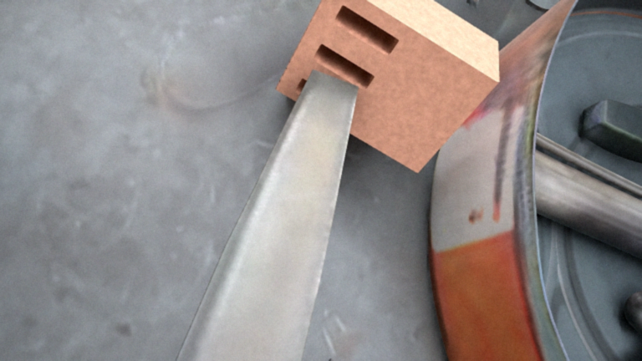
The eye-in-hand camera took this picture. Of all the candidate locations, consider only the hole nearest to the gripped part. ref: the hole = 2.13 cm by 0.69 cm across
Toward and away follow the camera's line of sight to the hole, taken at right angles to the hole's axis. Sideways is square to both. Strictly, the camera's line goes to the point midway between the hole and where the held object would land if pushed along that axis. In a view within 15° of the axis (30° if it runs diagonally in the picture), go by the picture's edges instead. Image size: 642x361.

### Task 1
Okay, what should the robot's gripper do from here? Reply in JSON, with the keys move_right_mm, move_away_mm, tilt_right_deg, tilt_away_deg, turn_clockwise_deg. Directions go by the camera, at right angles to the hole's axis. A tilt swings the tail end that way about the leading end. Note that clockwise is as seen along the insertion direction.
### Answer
{"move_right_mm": 0.6, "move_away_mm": -2.7, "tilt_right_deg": -4, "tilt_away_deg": -1, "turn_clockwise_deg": 9}
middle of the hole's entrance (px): (343, 67)
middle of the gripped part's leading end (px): (334, 82)
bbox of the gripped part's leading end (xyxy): [309, 68, 359, 95]
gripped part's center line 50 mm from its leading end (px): (301, 179)
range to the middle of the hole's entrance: 17.9 cm
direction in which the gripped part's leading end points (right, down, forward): [0.19, -0.66, 0.73]
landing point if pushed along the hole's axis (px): (338, 73)
